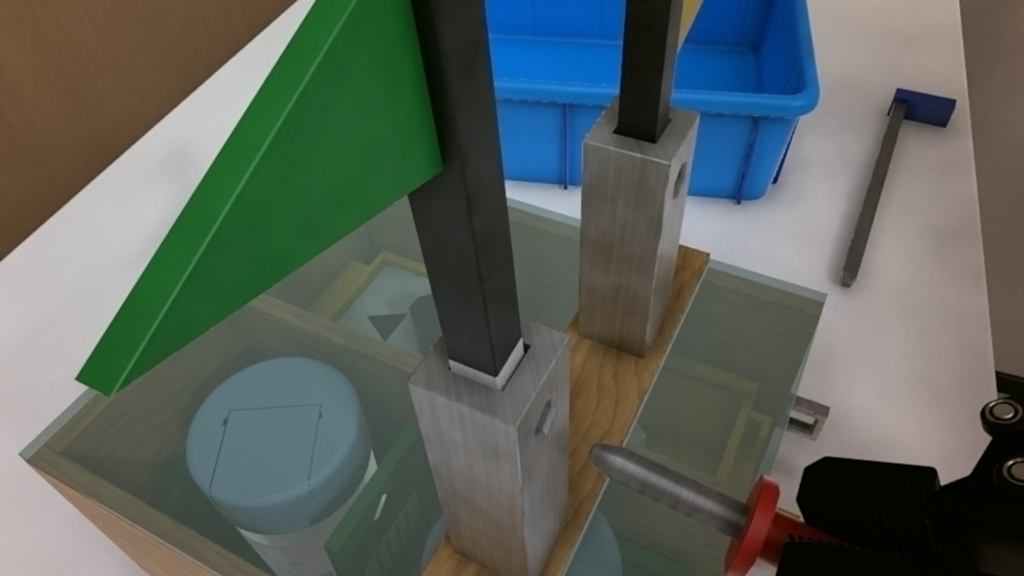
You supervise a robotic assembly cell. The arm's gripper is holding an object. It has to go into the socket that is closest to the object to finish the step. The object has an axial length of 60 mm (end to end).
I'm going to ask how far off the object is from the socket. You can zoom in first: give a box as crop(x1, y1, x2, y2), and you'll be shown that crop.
crop(500, 316, 760, 576)
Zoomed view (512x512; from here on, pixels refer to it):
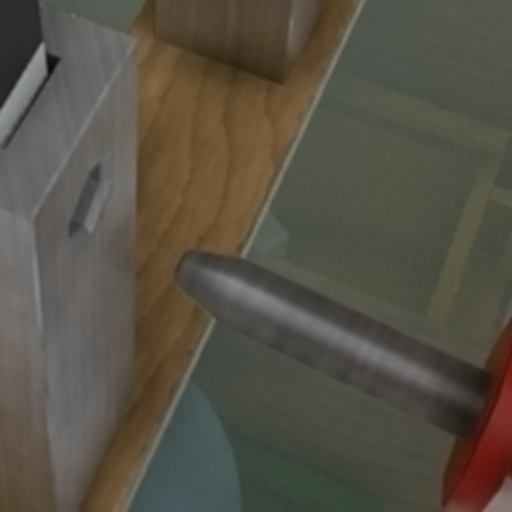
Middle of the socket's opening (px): [89, 203]
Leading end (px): [179, 265]
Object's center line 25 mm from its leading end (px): [454, 395]
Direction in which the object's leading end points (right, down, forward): [-0.89, -0.37, 0.28]
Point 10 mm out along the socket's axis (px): [196, 247]
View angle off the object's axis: 84 deg
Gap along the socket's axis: 8.4 mm
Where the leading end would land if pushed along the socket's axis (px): [93, 229]
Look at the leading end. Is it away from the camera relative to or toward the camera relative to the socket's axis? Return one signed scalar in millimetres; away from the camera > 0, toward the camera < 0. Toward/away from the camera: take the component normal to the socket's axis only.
4.6
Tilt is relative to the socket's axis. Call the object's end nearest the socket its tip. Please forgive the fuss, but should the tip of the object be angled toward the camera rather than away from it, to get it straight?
No
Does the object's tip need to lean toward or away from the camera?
It needs to lean away from the camera.
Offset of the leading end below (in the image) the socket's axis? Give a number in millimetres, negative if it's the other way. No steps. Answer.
2.0
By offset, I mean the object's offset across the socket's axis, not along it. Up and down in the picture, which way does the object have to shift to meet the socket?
Up
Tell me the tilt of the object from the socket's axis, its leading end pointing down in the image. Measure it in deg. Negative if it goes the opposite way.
-3
